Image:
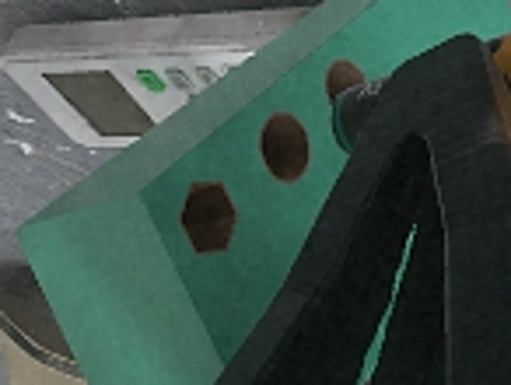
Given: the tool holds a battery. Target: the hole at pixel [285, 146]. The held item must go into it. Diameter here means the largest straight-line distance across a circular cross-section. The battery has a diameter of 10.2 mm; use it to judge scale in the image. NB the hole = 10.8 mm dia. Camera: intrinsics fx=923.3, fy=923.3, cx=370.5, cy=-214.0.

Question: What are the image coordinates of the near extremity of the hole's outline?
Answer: x=262, y=153
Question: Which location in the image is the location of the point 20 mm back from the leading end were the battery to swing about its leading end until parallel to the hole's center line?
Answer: x=454, y=93
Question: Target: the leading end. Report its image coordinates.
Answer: x=353, y=124
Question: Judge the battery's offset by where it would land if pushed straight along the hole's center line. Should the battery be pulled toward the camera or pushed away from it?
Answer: pushed
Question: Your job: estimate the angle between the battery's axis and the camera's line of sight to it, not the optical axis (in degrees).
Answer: 43
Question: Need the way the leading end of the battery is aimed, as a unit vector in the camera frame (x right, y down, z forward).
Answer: [-0.67, 0.43, 0.61]
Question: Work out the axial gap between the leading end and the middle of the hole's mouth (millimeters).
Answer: 23
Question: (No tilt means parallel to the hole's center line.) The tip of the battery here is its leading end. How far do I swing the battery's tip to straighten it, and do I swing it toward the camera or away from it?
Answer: 5°, toward the camera
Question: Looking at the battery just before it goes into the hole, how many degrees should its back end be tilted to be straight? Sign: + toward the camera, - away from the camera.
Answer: -5°
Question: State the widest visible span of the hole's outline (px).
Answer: 67
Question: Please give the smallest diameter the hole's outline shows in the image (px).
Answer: 46
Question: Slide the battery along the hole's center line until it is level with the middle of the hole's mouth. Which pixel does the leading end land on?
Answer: x=255, y=154
